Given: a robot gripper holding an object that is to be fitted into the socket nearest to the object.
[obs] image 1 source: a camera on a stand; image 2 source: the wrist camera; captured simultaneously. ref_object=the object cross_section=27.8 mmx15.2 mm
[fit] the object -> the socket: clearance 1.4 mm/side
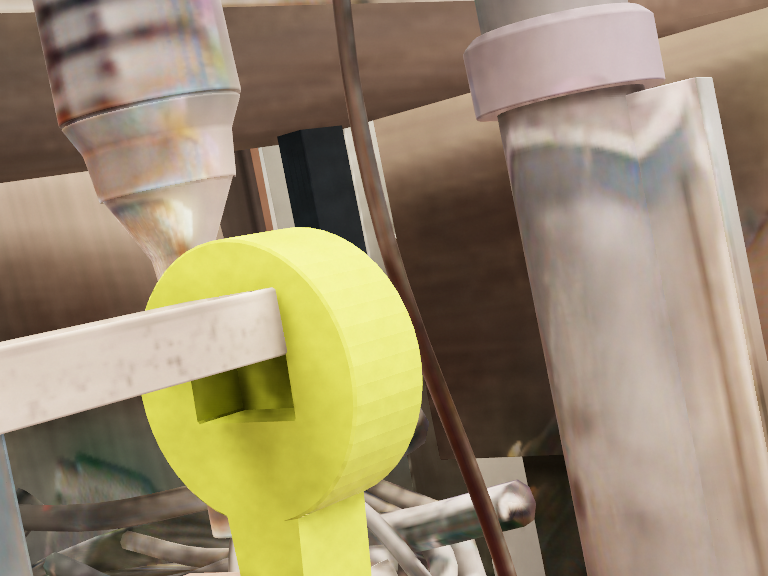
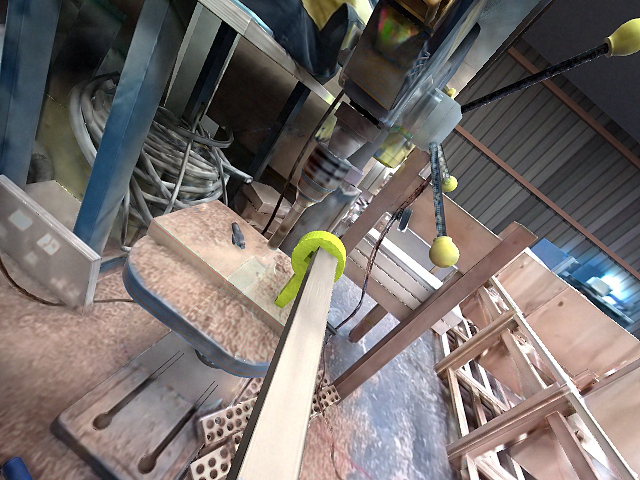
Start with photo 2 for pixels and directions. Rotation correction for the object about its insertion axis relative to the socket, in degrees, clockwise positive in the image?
+3
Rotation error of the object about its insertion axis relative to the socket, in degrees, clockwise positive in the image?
-3
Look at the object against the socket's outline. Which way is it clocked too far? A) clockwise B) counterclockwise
B
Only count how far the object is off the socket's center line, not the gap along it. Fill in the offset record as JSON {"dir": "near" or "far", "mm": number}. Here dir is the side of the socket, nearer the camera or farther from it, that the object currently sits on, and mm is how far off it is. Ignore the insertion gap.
{"dir": "near", "mm": 11.5}
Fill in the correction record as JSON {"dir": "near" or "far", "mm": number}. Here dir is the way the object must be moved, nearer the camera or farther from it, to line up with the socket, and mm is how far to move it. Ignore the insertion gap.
{"dir": "far", "mm": 11.5}
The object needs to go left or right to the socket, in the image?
Left
